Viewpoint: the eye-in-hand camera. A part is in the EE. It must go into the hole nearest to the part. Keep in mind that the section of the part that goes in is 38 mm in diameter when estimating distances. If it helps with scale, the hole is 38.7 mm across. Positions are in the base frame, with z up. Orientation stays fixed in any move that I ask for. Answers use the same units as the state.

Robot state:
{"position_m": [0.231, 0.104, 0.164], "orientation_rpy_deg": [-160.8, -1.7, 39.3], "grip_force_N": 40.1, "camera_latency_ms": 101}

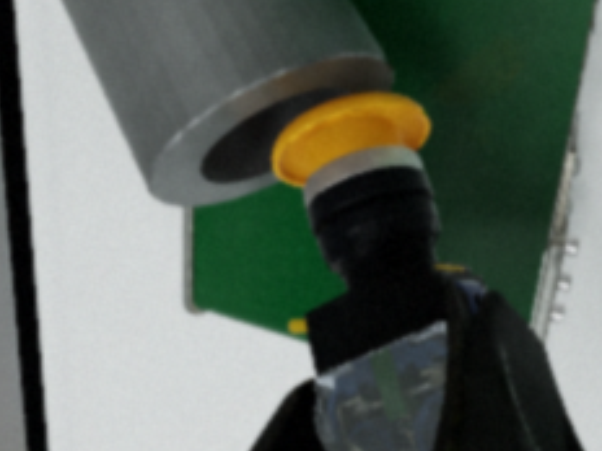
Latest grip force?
40.1 N
